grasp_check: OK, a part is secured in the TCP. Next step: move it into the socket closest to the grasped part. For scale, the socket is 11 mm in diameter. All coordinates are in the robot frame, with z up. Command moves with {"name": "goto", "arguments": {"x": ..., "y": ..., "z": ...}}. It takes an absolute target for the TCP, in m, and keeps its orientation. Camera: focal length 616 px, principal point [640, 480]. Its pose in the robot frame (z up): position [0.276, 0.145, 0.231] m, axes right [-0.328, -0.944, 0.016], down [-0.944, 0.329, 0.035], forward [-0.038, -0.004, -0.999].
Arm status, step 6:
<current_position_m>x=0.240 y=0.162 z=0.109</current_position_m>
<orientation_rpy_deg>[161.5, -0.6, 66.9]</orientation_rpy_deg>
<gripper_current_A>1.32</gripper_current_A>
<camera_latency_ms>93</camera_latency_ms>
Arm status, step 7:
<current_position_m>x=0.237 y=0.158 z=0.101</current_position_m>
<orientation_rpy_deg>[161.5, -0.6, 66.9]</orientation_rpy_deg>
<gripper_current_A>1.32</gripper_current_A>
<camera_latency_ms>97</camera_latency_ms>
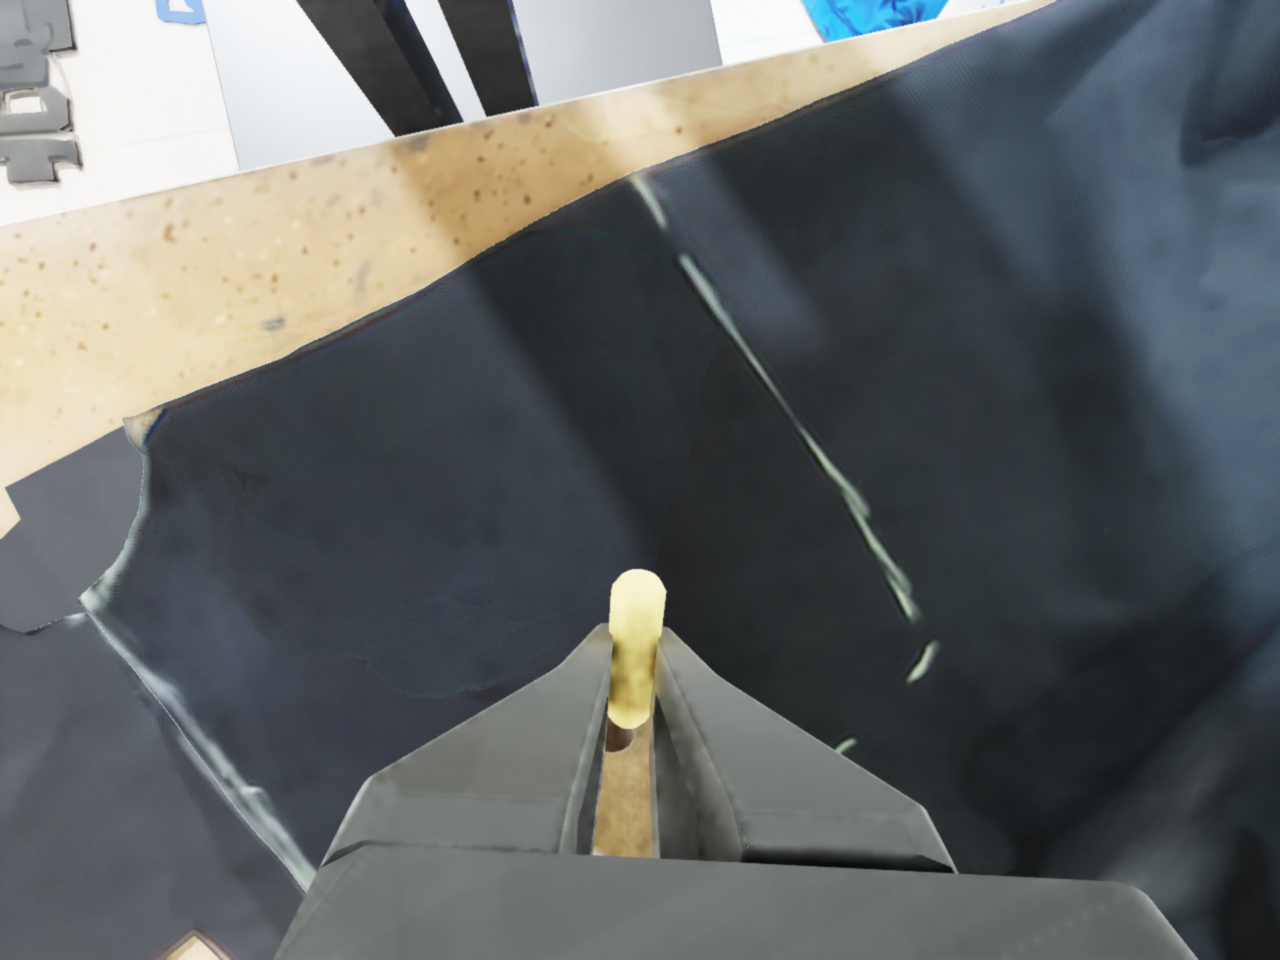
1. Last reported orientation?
[161.5, -0.6, 66.9]
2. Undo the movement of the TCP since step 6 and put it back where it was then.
{"name": "goto", "arguments": {"x": 0.240, "y": 0.162, "z": 0.109}}
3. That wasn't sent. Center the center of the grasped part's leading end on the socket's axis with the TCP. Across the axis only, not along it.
{"name": "goto", "arguments": {"x": 0.241, "y": 0.160, "z": 0.095}}
